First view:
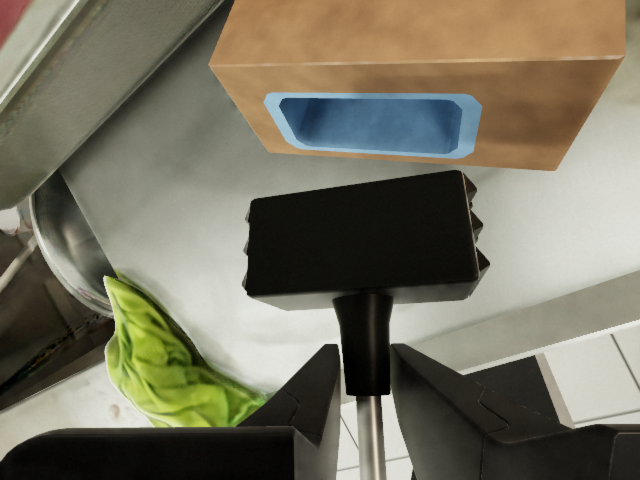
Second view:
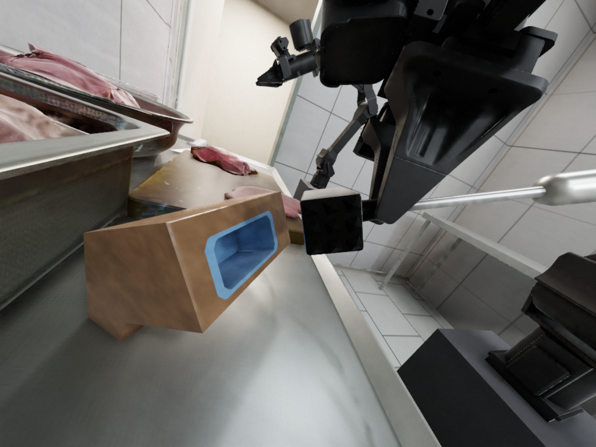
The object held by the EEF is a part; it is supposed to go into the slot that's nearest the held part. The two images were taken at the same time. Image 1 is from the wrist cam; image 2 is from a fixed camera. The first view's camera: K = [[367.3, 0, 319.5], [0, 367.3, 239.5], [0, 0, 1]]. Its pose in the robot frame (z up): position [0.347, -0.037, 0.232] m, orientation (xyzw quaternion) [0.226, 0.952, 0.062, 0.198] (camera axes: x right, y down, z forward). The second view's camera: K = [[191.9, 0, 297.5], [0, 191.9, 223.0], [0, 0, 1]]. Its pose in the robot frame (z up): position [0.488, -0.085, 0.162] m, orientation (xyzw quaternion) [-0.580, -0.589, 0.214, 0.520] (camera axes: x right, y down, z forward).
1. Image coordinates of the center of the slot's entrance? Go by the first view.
[367, 126]
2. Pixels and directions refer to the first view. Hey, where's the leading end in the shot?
[357, 203]
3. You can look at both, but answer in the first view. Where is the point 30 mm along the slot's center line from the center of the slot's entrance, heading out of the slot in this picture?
[350, 196]
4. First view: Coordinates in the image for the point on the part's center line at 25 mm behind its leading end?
[361, 282]
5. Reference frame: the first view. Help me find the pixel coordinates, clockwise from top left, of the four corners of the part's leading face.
[246, 197], [465, 165], [457, 209], [282, 230]
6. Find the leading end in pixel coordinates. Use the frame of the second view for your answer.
[304, 217]
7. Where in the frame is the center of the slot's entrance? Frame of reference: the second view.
[251, 245]
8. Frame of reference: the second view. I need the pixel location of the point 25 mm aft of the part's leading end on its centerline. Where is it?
[342, 213]
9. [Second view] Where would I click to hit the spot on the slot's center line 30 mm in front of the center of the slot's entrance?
[291, 243]
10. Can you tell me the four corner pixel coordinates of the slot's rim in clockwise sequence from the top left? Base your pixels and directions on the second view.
[211, 241], [268, 213], [275, 248], [226, 294]
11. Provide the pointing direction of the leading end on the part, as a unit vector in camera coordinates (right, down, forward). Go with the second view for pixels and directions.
[-0.99, 0.11, 0.08]
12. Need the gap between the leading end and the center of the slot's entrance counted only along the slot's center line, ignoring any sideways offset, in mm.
39.6
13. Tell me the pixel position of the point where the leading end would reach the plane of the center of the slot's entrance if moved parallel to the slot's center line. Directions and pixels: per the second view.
[252, 222]
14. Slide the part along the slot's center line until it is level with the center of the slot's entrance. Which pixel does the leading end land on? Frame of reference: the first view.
[381, 100]
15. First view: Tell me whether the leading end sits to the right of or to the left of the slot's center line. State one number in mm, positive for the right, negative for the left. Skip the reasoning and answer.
2.6
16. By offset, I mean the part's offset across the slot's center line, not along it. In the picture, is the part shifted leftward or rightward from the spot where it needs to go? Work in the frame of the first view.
It's shifted rightward.
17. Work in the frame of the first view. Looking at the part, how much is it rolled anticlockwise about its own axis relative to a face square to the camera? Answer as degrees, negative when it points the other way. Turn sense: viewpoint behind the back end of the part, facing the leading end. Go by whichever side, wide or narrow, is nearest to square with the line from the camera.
9
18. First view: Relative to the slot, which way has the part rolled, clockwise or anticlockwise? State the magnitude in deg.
0°
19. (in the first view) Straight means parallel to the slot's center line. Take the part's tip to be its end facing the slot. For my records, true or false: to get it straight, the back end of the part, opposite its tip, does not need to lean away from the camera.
False
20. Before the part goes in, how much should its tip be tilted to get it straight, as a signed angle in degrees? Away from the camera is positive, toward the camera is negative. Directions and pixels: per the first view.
-2°
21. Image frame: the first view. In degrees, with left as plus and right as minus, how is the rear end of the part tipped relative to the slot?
-15°
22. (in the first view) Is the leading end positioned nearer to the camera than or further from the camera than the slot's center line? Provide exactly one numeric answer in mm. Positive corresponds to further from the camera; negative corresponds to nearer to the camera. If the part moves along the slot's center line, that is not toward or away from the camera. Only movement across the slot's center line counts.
-16.5
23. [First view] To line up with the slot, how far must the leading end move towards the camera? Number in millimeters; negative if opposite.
-16.5
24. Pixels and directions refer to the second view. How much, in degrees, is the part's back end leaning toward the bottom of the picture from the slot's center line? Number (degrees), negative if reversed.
-1
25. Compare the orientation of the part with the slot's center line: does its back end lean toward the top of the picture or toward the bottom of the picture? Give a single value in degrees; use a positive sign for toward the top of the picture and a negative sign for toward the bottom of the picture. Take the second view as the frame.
1
